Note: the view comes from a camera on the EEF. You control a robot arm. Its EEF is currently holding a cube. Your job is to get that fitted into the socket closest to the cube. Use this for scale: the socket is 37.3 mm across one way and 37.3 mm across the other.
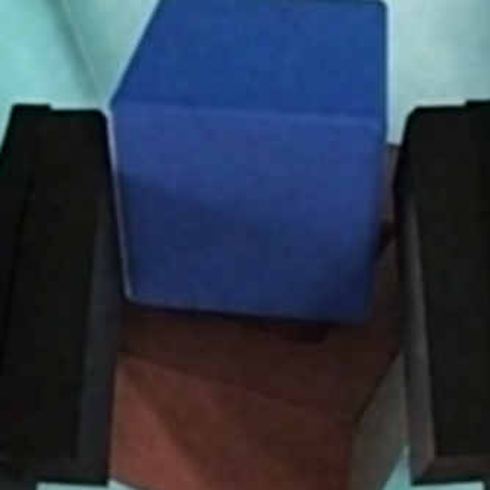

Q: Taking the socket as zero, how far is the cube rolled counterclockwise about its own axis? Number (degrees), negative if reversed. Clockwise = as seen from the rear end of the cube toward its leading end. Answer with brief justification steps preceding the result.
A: Across its leading end, its midline runs from (150, 229) to (372, 247)
Matched to the socket, that would run from (163, 207) to (364, 272)
So it's rolled about 19° counterclockwise
Final answer: 19
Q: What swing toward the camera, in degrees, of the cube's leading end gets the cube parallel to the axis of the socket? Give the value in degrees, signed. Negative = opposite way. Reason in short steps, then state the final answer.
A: If it were straight, the cube would be seen about 57° from end-on
It's seen about 49° from end-on
Its rear end leans 57 - 49 = 8° toward the camera, so its leading end points away from the camera
Final answer: 8
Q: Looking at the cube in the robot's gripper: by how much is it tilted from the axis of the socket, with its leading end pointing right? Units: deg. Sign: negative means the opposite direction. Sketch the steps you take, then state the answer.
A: Leading end at (260, 239)
30 mm back along its center line: (260, 69)
If it were straight, that would be at (261, 56)
The difference has a component of 0.5 px left
At about 7.36 px/mm, that's 0.5 / 7.36 = 0.1 mm
Its rear end leans asin(0.1 / 30) = 0° that way
Final answer: 0
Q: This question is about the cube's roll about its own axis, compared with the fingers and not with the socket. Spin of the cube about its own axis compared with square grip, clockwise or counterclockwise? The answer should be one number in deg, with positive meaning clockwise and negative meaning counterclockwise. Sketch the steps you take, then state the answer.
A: Across its leading end, its midline runs from (150, 229) to (372, 247)
Square in the fingers, that would run from (148, 237) to (372, 239)
So it's rolled about 6° clockwise
Final answer: 6
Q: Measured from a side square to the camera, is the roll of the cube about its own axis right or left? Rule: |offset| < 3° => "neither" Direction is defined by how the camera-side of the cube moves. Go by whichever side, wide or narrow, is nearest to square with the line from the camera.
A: left
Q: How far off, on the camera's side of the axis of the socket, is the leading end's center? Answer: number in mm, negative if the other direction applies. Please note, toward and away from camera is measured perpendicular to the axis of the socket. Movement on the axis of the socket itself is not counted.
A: 10.4
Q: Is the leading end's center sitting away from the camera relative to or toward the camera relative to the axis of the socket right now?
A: toward
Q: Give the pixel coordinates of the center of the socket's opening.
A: (259, 252)
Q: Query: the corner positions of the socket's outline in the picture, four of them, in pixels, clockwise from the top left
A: (101, 278), (214, 178), (402, 224), (318, 347)
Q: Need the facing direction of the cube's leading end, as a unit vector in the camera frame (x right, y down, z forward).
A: [0.00, 0.90, 0.44]
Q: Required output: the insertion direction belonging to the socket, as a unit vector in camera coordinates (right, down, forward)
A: [0.00, 0.95, 0.32]
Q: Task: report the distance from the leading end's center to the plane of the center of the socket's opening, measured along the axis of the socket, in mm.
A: 9.4
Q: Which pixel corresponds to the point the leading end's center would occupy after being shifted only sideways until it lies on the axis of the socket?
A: (259, 204)
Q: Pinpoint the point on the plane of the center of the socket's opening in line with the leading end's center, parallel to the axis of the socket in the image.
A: (260, 289)
